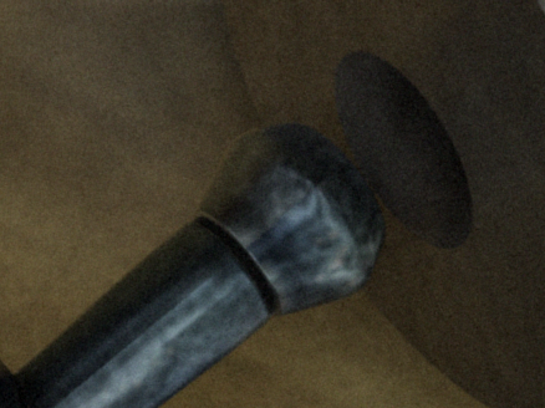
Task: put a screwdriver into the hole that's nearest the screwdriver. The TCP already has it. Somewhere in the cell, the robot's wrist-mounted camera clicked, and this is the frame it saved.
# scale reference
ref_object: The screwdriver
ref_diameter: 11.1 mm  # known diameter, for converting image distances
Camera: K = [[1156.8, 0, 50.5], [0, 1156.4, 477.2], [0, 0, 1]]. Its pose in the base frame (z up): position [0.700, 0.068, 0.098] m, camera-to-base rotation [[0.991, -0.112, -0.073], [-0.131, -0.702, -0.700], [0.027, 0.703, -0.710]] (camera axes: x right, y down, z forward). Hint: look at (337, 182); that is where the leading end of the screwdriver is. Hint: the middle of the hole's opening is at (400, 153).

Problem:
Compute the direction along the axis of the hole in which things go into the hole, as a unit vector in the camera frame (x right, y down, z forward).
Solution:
[0.84, -0.54, 0.02]
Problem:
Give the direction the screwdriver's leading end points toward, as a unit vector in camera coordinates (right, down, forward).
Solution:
[0.77, -0.63, 0.01]
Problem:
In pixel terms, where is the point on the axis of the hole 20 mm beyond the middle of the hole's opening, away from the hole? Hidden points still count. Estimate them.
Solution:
(104, 340)
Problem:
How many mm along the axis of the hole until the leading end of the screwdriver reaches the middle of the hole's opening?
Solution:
4 mm
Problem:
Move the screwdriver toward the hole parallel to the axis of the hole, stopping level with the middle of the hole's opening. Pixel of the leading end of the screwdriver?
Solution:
(398, 143)
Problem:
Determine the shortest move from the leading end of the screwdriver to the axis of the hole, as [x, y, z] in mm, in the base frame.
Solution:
[0.2, -0.7, -0.1]
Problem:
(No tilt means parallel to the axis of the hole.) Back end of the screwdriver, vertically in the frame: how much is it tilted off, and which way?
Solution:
7°, down
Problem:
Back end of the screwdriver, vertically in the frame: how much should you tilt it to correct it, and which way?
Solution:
7°, up
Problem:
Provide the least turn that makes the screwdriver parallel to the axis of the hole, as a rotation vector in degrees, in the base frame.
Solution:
[-1, -5, -5]
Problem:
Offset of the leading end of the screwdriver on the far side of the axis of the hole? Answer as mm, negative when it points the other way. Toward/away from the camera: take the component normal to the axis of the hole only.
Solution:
0
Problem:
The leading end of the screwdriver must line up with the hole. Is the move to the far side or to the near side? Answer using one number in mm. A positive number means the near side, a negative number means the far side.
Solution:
0
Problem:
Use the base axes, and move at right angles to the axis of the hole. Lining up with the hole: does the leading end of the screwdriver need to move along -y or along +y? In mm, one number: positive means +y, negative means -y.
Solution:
-1
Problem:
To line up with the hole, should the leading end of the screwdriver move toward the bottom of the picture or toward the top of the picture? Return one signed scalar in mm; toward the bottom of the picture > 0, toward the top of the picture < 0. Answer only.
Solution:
+1
